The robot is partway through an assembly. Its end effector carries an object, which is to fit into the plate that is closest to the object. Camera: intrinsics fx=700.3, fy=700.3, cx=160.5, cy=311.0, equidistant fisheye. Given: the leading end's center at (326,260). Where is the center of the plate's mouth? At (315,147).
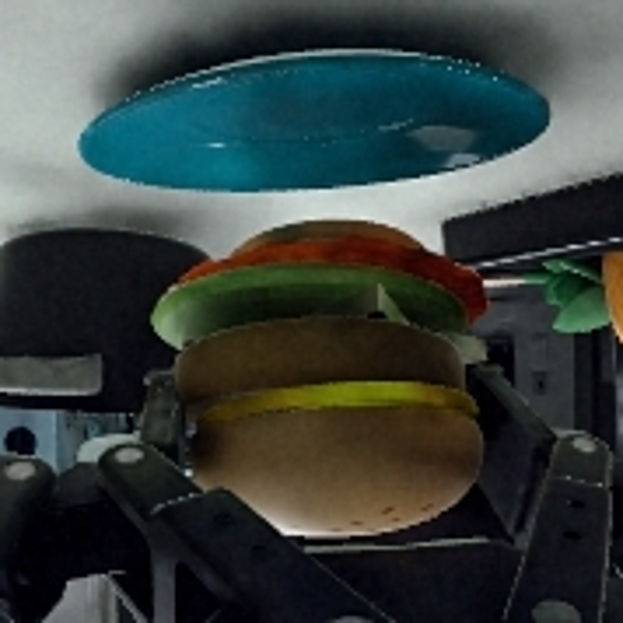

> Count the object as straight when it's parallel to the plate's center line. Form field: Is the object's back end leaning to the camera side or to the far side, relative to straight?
The back end leans 19.3° to the camera side.

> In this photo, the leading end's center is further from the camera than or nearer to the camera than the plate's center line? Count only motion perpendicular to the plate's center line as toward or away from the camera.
further
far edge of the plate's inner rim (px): (318,187)
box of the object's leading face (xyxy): [227, 214, 424, 295]
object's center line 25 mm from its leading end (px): (331,357)
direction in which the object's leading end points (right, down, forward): [0.03, -0.94, 0.34]
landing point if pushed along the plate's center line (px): (320,175)
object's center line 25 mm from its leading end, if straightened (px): (332,361)
